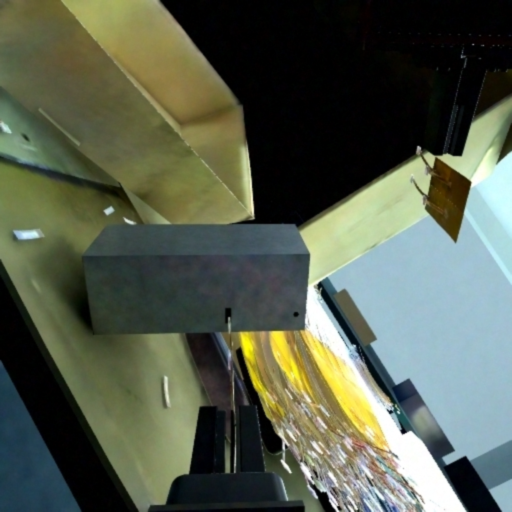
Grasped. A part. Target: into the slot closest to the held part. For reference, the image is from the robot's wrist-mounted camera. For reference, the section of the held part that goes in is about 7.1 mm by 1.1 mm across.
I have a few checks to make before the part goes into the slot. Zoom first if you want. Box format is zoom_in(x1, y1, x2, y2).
zoom_in(170, 270, 270, 370)
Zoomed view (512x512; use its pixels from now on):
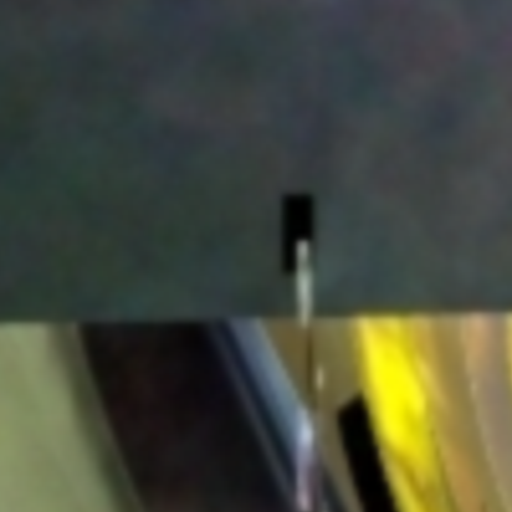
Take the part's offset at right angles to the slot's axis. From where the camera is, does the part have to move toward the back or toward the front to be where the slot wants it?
front
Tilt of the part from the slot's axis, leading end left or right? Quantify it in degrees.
0.0°
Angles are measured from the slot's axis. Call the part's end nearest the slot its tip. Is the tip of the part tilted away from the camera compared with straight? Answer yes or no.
yes
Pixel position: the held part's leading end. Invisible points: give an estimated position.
(303, 269)
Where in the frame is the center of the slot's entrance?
(298, 234)
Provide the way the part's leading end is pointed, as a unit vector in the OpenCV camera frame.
[-0.07, -0.33, 0.94]
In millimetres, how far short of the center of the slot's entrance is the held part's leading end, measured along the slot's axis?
0.9 mm
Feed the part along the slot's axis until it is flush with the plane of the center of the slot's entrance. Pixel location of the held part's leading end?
(303, 264)
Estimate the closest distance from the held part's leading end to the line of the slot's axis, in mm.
3.9 mm
